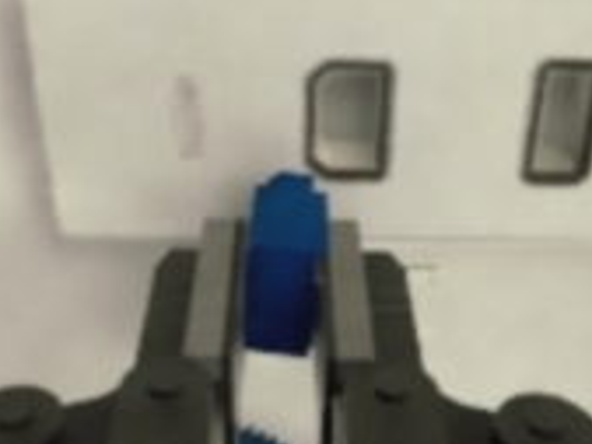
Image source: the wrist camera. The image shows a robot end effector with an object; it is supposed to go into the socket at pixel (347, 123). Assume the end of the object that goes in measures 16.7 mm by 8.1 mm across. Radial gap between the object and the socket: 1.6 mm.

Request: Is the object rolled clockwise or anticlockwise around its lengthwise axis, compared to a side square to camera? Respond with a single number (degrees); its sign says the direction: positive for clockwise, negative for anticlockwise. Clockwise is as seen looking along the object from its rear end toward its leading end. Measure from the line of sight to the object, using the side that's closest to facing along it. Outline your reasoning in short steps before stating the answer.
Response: Across its leading end, its midline runs from x=261, y=209 to x=306, y=215
Square to the camera, that would run from x=261, y=212 to x=306, y=213
So it's rolled about 6° clockwise
Answer: 6

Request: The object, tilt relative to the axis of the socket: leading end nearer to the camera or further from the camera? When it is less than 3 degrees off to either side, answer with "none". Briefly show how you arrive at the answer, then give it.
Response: If it were straight, the object would be seen about 32° from end-on
It's seen about 33° from end-on
Its rear end leans 33 - 32 = 1° further from the camera, so its leading end points nearer to the camera
Answer: none

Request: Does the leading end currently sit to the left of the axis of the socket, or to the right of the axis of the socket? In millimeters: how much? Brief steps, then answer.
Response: Leading end at x=284, y=212, socket at x=347, y=123
Gap along the axis ≈ 7.9 mm
Pushed straight in, it lands at x=284, y=189
Its miss has a component of 64.1 px to the left
Scale that way ≈ 5.65 px/mm
Offset = 64.1 / 5.65 = 11.3 mm
Answer: 11.3 mm left

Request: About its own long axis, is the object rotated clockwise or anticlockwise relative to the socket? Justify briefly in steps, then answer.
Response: Across its leading end, its midline runs from x=261, y=209 to x=306, y=215
Matched to the socket, that would run from x=261, y=212 to x=306, y=213
So it's rolled about 8° clockwise
Answer: clockwise

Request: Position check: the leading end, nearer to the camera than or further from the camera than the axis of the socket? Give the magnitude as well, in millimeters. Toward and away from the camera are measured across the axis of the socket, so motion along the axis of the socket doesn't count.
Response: 13.1 mm further

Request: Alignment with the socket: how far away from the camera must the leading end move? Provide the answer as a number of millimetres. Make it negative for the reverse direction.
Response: -13.1

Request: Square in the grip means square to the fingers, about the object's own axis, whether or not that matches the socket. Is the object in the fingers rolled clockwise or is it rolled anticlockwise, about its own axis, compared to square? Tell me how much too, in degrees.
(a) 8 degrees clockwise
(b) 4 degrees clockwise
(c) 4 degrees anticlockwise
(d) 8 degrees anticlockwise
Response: a

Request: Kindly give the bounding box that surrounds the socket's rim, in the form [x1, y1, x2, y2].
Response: [314, 69, 382, 173]

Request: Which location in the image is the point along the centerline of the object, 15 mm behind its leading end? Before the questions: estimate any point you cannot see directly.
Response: x=282, y=262

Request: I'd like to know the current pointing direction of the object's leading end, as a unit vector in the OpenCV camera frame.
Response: [0.04, -0.61, 0.79]

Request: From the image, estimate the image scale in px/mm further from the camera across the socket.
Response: 5.2

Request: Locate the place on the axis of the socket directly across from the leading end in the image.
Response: x=349, y=144
